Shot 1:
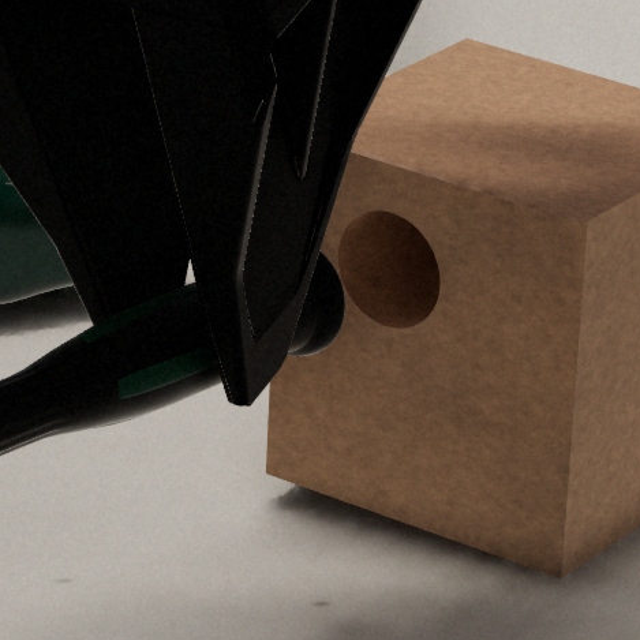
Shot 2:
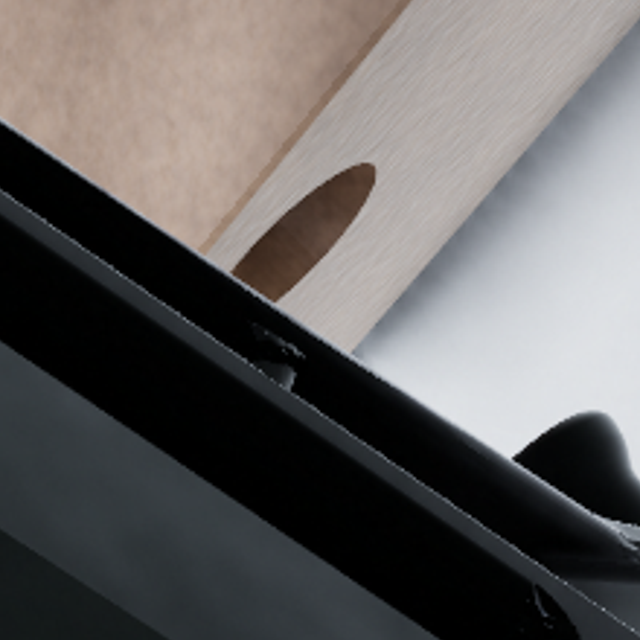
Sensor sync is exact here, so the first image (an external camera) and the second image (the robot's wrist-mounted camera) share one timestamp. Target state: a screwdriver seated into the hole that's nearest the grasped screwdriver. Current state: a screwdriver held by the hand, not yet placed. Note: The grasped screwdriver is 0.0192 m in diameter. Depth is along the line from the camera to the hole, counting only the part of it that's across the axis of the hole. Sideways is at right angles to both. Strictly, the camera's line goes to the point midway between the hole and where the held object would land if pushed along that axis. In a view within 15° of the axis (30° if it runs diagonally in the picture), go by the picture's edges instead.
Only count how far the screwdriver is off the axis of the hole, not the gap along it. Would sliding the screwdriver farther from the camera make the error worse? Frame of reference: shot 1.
No

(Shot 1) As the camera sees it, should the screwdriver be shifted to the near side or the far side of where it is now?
the far side

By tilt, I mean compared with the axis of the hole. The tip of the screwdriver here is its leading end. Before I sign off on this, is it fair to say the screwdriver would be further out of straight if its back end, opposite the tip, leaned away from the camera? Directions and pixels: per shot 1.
No

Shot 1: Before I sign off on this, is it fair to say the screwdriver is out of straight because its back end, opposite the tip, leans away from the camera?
No

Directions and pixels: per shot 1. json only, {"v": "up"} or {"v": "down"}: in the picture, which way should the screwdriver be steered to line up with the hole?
{"v": "down"}

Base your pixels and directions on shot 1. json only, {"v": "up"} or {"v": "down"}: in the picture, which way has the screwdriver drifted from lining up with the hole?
{"v": "up"}

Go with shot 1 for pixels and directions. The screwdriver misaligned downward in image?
No

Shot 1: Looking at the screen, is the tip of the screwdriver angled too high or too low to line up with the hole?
Too low
